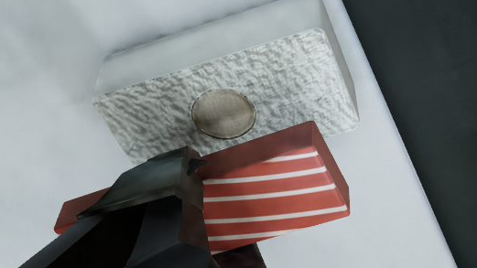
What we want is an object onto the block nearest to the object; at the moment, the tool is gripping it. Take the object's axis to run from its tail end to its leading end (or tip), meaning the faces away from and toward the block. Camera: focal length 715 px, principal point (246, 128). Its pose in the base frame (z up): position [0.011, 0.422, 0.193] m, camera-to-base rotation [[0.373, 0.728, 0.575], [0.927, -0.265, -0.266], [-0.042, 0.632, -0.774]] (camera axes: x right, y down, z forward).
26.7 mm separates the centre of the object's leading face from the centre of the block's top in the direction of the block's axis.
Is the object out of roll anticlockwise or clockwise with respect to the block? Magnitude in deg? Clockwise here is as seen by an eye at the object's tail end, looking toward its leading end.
4° anticlockwise
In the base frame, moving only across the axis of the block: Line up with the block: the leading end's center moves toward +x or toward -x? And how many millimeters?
5 mm -x
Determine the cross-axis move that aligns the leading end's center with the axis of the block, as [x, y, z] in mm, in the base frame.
[-4.5, 7.2, 0.0]
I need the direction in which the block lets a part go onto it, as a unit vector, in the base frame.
[0.00, 0.00, -1.00]
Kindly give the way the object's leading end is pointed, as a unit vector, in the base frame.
[0.02, 0.01, -1.00]
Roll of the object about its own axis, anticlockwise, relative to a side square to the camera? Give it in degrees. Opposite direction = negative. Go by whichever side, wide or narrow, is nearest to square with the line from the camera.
35
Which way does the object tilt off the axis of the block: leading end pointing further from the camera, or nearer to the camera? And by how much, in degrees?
1° further
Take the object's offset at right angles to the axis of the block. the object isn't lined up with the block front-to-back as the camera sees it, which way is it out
back, away from the camera
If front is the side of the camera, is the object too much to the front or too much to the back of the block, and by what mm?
Too much to the back, 7 mm.
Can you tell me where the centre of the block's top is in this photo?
(226, 114)
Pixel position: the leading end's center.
(201, 194)
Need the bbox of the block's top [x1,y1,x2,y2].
[88, 25, 361, 187]
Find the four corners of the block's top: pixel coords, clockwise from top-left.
(88, 99), (321, 25), (361, 129), (147, 187)
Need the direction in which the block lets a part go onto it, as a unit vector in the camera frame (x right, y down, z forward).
[0.04, -0.63, 0.77]
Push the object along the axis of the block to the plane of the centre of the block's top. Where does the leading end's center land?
(209, 132)
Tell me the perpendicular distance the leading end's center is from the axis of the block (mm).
9
